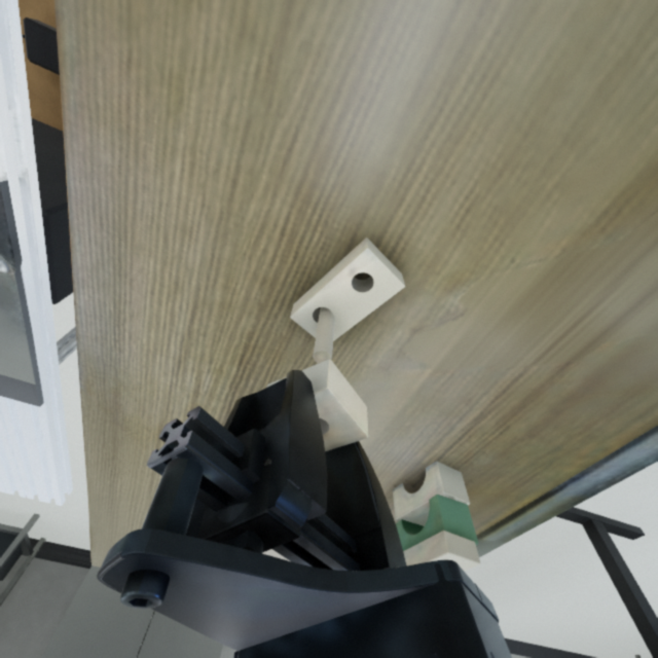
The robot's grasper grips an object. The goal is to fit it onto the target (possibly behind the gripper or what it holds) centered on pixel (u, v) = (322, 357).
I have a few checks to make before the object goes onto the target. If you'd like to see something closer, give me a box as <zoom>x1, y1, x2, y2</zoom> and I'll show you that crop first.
<zoom>250, 280, 400, 430</zoom>
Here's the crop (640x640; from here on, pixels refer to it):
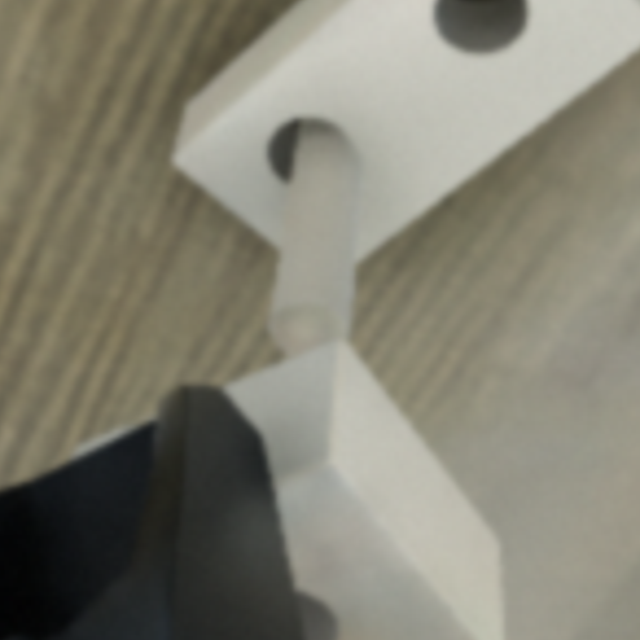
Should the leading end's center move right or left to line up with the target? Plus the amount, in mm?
left, 0.3 mm
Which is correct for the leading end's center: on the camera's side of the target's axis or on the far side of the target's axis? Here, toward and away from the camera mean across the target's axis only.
camera's side
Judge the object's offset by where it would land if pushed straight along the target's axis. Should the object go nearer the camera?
No
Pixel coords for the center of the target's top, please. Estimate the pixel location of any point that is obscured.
(308, 332)
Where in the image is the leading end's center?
(292, 494)
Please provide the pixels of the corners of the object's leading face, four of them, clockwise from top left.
(71, 445), (341, 330), (506, 542), (251, 631)
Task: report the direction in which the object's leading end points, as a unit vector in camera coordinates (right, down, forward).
[0.06, -0.58, 0.81]
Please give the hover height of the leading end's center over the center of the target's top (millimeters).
28.8 mm
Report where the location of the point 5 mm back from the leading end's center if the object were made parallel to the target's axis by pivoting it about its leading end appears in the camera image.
(287, 535)
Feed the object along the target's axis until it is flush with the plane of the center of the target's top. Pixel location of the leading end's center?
(314, 299)
